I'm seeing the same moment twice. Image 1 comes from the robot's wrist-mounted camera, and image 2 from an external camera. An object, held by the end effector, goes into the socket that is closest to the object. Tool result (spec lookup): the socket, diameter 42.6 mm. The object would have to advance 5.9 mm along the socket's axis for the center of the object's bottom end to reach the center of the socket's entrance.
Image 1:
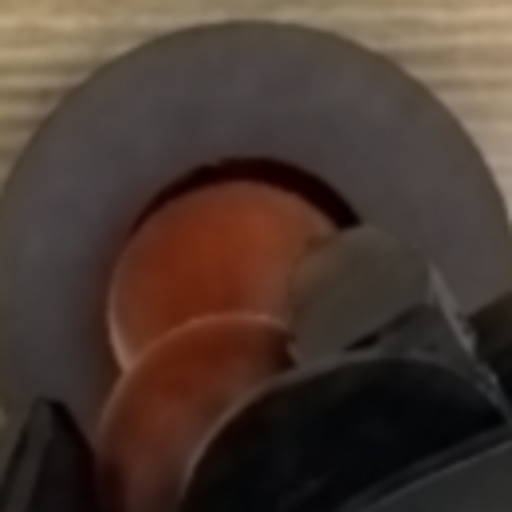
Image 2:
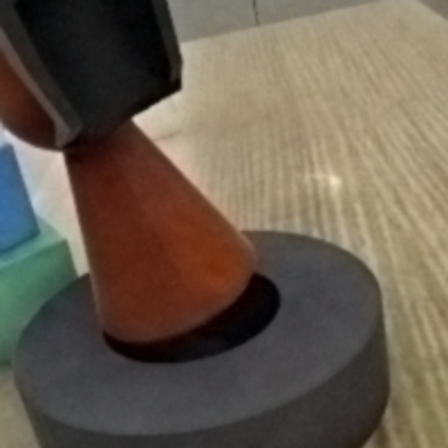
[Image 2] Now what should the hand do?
Tilt the object's rear end 12.7 deg right and 3.0 deg away from the camera, pivoting on its leading end. Move the object 1.6 mm right and 1.2 mm towards the camera. Then push it straight in.
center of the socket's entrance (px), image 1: [247, 292]
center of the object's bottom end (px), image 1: [238, 307]
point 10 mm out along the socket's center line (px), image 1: [241, 298]
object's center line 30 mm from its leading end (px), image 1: [236, 376]
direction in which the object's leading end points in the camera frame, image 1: [-0.03, -0.01, 1.00]
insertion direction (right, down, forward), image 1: [0.07, 0.19, 0.98]
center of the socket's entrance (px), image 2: [190, 310]
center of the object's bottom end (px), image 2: [178, 288]
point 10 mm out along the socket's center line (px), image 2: [181, 273]
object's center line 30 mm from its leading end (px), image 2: [121, 181]
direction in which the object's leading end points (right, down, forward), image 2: [0.42, 0.77, 0.47]
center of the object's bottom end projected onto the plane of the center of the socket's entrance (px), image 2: [183, 309]
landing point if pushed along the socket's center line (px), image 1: [241, 304]
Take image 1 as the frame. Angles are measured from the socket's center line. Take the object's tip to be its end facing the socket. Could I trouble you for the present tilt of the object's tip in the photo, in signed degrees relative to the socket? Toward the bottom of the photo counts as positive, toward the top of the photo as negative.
-11.8°
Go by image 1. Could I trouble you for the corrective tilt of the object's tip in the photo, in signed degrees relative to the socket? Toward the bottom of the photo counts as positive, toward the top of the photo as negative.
+11.8°
